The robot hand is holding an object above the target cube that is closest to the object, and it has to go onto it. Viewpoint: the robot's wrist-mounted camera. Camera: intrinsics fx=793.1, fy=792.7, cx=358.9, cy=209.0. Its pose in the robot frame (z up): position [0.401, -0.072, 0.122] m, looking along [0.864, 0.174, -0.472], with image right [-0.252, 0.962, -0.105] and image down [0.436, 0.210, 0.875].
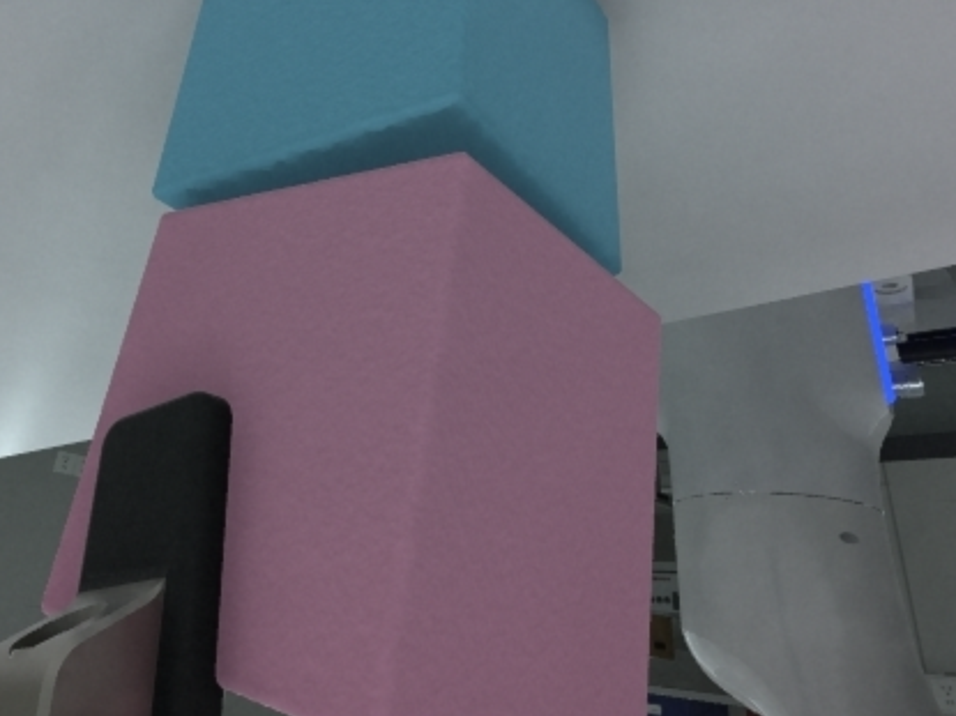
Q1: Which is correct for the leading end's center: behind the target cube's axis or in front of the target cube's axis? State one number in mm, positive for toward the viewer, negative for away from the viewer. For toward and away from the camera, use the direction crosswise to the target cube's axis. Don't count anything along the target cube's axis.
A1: 3.2
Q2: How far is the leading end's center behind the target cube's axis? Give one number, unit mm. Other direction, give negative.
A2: -3.2
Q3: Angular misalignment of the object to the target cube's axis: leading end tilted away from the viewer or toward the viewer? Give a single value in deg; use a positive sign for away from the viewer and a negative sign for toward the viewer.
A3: -5
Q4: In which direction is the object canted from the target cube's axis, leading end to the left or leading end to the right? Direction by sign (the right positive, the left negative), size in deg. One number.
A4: 5
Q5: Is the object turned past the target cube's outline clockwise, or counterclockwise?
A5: counterclockwise
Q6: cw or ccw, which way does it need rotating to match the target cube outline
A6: cw
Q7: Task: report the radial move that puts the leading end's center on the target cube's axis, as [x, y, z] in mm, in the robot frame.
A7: [4.1, -2.8, 0.0]
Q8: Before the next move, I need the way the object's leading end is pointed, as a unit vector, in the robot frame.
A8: [-0.11, 0.05, -0.99]
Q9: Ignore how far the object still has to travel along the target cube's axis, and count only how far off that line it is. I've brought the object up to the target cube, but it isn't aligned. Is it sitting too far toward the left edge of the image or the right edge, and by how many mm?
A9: The right edge, 3.7 mm
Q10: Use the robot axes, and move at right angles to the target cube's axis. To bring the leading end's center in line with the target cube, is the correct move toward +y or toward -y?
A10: -y
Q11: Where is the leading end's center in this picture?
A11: (412, 262)
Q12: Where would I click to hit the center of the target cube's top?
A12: (392, 238)
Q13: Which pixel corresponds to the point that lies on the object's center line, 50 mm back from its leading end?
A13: (356, 589)
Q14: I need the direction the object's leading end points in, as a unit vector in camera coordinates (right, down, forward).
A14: [0.18, -0.90, 0.39]
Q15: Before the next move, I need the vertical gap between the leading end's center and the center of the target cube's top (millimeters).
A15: 5.7 mm
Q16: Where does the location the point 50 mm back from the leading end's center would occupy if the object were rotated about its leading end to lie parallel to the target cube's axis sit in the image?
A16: (385, 593)
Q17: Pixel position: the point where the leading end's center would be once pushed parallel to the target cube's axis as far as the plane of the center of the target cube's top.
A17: (414, 232)
